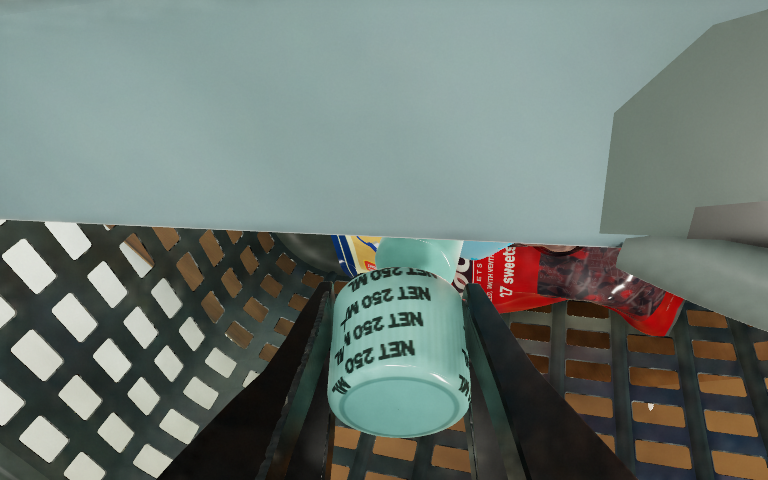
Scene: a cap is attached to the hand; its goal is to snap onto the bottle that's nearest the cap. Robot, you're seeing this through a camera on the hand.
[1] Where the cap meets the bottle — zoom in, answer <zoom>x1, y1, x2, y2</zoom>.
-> <zoom>220, 130, 570, 480</zoom>
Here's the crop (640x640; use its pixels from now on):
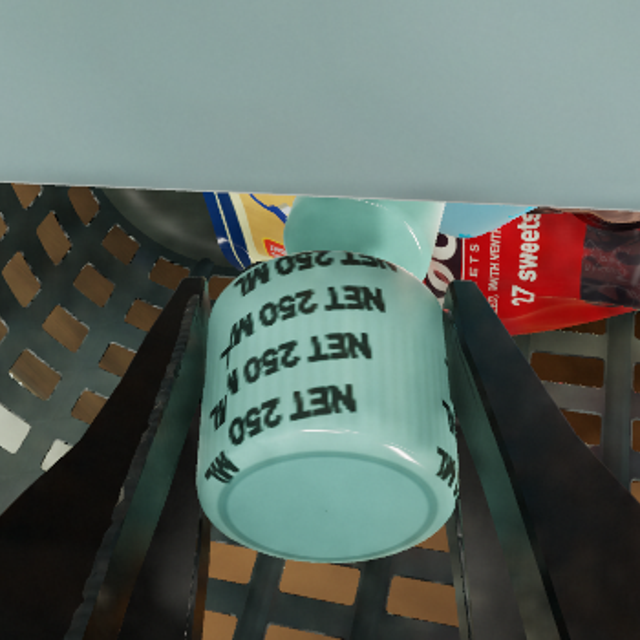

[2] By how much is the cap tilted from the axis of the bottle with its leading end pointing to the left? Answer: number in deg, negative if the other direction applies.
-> 14

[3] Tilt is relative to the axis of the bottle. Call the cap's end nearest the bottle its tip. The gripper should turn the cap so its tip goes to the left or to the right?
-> So the tip goes to the right.

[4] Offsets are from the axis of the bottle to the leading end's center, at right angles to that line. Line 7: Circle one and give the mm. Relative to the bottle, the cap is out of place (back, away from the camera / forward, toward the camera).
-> Forward, toward the camera, 4.8 mm

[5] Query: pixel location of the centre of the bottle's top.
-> [353, 255]

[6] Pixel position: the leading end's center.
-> [326, 325]

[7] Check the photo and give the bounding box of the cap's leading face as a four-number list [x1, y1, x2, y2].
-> [210, 243, 443, 393]

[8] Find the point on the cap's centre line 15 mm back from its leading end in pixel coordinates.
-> [327, 415]

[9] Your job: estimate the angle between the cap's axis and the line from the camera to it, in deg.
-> 51

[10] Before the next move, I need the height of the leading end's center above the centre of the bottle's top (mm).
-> 18.9

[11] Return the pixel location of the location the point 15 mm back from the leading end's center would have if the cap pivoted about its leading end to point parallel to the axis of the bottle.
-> [298, 411]

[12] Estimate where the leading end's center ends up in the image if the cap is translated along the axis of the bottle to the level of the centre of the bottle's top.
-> [356, 234]
